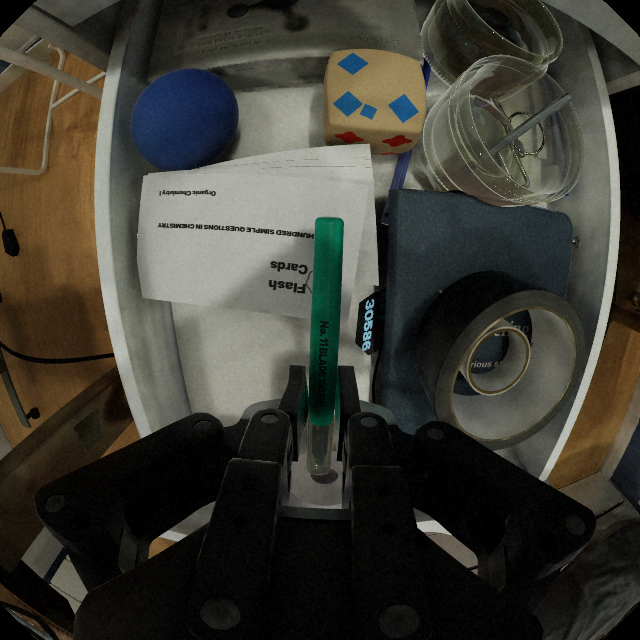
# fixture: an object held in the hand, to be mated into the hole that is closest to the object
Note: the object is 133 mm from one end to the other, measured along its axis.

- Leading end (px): (318, 472)
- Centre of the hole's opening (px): (324, 475)
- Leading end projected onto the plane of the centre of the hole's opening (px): (318, 477)
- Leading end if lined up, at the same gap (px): (324, 471)
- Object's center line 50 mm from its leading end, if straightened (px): (322, 400)
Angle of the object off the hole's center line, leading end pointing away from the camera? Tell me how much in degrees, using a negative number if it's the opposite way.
8
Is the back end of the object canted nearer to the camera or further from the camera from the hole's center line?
Nearer
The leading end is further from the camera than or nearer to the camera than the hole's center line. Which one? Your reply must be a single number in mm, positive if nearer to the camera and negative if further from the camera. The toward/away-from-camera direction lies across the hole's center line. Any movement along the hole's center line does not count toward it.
1.6
